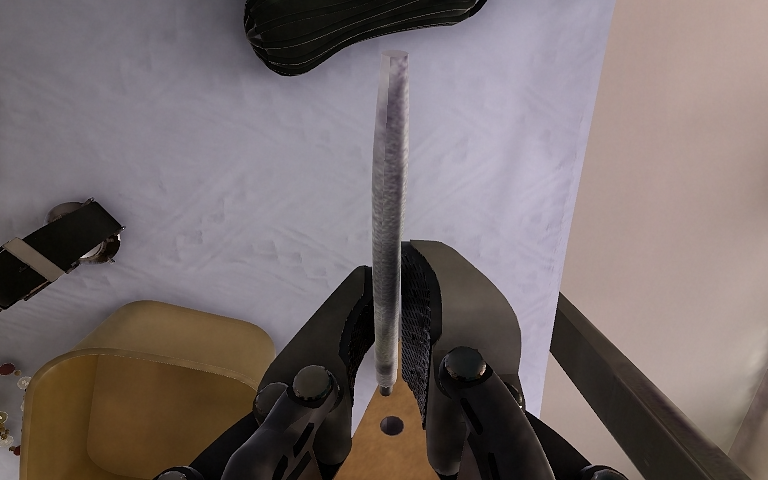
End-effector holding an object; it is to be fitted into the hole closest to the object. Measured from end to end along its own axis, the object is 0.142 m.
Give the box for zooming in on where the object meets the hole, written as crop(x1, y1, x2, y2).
crop(300, 290, 460, 450)
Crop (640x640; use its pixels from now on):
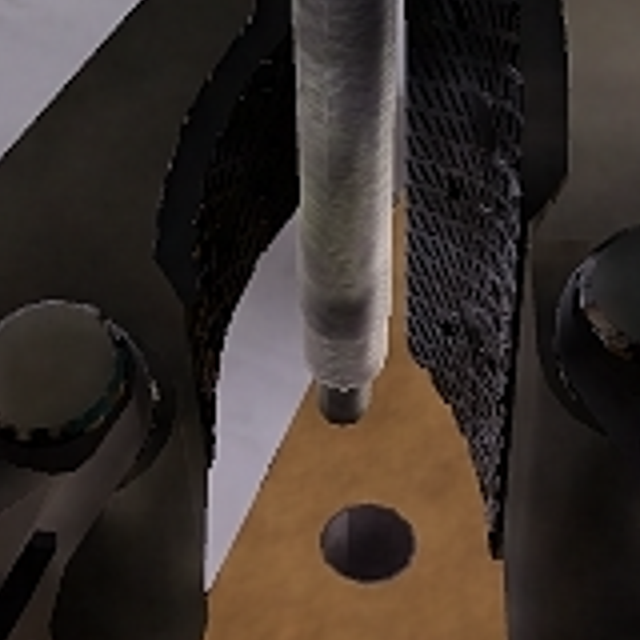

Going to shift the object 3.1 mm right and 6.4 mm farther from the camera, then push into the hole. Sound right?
Not yet. That move goes the wrong way. Swing the object's back end 17° farther from the camera, pivoting on its leading end. Shift the object 3.1 mm right and 6.4 mm closer to the camera. Then push it straight in.

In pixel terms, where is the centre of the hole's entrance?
(368,542)

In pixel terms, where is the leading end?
(342,401)

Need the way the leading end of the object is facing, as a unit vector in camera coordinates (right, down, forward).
[-0.01, 0.77, 0.64]

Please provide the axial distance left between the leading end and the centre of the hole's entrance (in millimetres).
14.7

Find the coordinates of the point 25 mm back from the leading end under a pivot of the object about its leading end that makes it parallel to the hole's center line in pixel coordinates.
(344,222)

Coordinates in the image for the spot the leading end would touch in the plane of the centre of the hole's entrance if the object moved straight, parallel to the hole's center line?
(342,497)

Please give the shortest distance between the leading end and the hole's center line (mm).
7.1
